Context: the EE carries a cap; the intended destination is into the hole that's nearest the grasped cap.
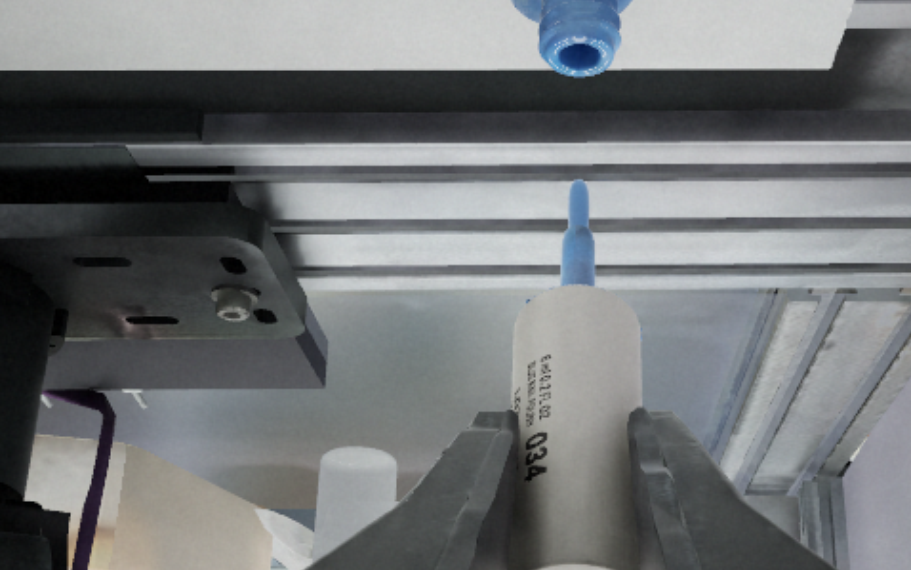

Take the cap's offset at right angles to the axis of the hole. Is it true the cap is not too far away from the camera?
No

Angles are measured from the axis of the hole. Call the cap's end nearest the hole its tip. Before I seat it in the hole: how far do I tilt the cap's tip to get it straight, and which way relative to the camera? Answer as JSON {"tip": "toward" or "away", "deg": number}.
{"tip": "toward", "deg": 25}

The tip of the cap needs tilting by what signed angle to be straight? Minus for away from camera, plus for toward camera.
+25°
